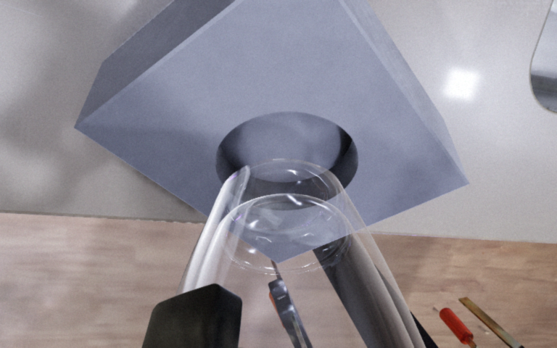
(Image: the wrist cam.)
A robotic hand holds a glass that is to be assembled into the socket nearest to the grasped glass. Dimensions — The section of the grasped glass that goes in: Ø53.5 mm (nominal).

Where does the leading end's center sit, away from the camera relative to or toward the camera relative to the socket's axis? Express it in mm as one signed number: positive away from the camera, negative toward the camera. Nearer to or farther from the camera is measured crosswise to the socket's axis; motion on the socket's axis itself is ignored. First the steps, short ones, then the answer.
Leading end at (279, 200), socket at (286, 166)
Gap along the axis ≈ 12.9 mm
Pushed straight in, it lands at (279, 175)
Its miss has a component of 7.9 px away from the camera
Scale that way ≈ 1.77 px/mm
Offset = 7.9 / 1.77 = 4.5 mm
So: 4.5
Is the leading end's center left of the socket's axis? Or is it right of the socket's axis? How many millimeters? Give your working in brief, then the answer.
Leading end at (279, 200), socket at (286, 166)
Gap along the axis ≈ 12.9 mm
Pushed straight in, it lands at (279, 175)
Its miss has a component of 7.8 px left
Scale that way ≈ 2.61 px/mm
Offset = 7.8 / 2.61 = 3.0 mm
So: left, 3.0 mm
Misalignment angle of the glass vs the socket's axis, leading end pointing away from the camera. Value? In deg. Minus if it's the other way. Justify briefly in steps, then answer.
If it were straight, the glass would be seen about 51° from end-on
It's seen about 48° from end-on
Its tail end leans 51 - 48 = 3° toward the camera, so its leading end points away from the camera
So: 3
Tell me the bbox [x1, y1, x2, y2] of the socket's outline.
[215, 112, 358, 210]
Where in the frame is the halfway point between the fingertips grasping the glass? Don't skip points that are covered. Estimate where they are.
(297, 328)
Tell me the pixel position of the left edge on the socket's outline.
(215, 169)
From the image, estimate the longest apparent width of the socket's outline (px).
143 px
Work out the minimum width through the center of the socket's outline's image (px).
98 px
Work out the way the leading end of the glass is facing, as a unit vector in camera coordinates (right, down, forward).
[-0.05, -0.70, 0.71]
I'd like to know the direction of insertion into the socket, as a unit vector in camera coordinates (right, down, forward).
[-0.02, -0.74, 0.67]
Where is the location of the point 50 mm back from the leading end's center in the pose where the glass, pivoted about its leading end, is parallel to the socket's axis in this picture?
(283, 334)
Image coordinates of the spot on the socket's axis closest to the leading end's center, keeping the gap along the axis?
(287, 192)
